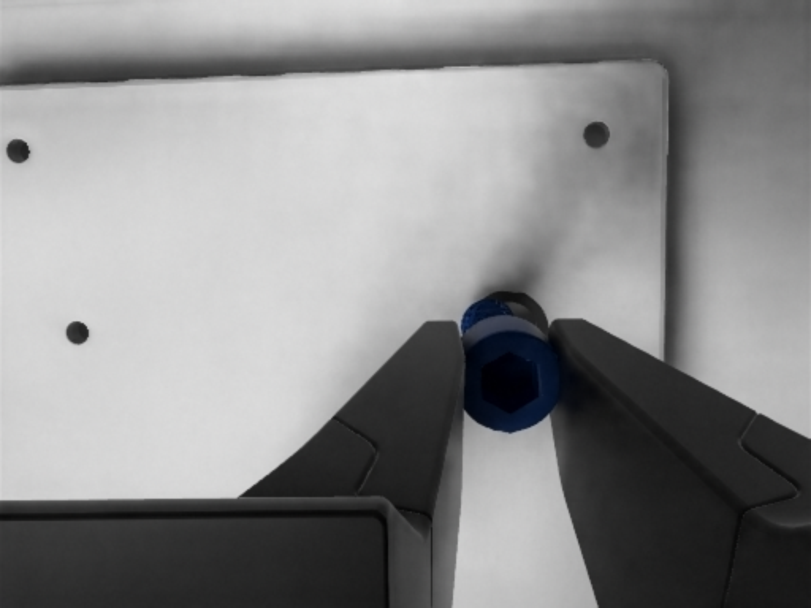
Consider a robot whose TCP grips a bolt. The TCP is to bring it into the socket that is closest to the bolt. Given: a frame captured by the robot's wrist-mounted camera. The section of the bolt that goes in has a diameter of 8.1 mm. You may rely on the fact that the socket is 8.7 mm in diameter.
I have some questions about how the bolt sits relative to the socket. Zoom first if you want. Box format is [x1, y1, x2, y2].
[400, 230, 570, 400]
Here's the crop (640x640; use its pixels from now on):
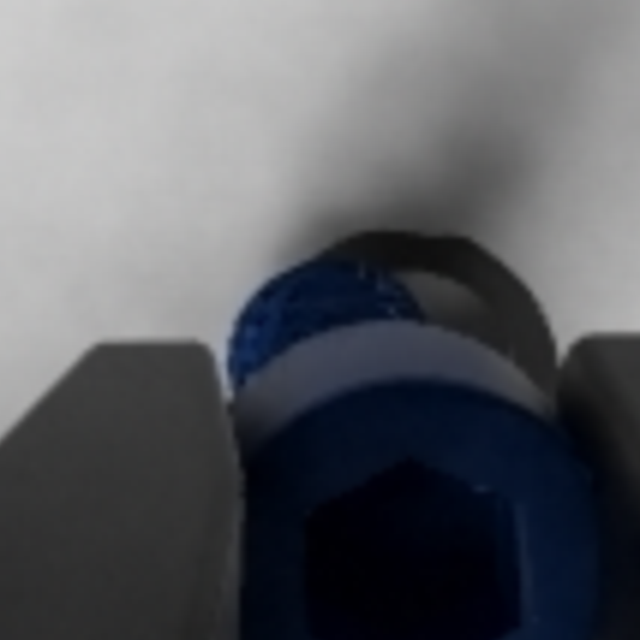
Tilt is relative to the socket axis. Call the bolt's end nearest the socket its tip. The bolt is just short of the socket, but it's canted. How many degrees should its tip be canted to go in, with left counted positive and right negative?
-6°
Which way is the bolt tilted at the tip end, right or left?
Left
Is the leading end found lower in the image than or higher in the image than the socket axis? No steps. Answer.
Higher
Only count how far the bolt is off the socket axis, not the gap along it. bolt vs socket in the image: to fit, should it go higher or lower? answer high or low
low
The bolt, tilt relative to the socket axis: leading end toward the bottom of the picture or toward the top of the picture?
Up
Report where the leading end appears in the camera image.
(329, 355)
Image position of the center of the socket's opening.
(406, 377)
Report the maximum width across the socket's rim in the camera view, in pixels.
219
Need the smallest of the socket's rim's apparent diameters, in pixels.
209
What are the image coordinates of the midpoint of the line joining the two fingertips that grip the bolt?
(349, 487)
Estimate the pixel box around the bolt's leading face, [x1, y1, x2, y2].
[224, 254, 434, 455]
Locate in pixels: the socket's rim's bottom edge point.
(404, 483)
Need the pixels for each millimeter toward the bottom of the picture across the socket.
24.1
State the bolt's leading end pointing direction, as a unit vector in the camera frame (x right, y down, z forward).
[0.00, -0.22, 0.97]
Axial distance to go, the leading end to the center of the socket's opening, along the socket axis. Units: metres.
Hard to tell from nearly end-on: roughly 0.0000 to 0.0140 m. A look from the side would help.
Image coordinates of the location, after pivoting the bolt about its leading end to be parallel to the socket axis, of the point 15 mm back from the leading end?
(322, 419)
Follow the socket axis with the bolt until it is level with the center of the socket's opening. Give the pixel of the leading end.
(330, 342)
